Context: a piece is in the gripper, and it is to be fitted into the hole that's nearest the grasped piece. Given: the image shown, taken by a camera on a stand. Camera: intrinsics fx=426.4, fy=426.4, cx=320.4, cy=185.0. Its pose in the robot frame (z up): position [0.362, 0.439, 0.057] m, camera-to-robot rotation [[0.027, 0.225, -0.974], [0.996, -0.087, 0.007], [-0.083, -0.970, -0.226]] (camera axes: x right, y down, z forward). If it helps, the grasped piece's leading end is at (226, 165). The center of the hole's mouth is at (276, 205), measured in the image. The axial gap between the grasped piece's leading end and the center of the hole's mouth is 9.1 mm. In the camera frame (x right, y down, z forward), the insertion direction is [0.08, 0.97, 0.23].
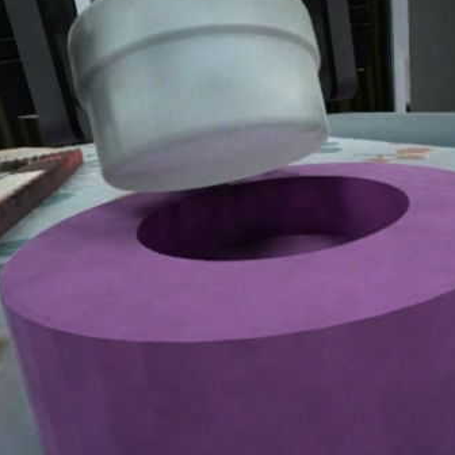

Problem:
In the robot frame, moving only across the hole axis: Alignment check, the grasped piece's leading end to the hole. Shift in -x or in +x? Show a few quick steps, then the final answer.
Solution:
Move right ≈ 10.0 mm, along [-0.16, 0.99, 0.00]
Move away from the camera ≈ -6.8 mm, along [-0.99, -0.16, 0.00]
x: 10.0 × -0.16 + -6.8 × -0.99 = 5.1 mm
Answer: +x
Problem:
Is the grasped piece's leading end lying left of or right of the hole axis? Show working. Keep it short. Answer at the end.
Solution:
Lower end at (226, 165), hole at (276, 205)
Gap along the axis ≈ 9.1 mm
Pushed straight in, it lands at (231, 203)
Its miss has a component of 44.7 px left
Scale that way ≈ 4.46 px/mm
Offset = 44.7 / 4.46 = 10.0 mm
Answer: Left
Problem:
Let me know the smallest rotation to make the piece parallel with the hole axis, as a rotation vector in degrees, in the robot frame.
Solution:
[-10, 19, 0]
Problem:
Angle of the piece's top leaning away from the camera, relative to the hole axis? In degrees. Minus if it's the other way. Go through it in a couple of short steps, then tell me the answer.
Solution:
If it were straight, the piece would be seen about 81° from end-on
It's seen about 102° from end-on
Its top leans 102 - 81 = 21° away from the camera, so its lower end points toward the camera
Answer: 21
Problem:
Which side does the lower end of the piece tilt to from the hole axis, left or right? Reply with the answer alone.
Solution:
Right
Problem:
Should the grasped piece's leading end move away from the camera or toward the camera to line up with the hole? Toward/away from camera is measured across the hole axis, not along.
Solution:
Toward
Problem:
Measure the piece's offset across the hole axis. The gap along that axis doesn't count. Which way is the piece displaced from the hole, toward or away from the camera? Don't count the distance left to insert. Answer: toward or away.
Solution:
away
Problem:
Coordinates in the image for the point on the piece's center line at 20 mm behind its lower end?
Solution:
(206, 82)
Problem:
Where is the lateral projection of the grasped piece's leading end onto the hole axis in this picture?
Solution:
(272, 164)
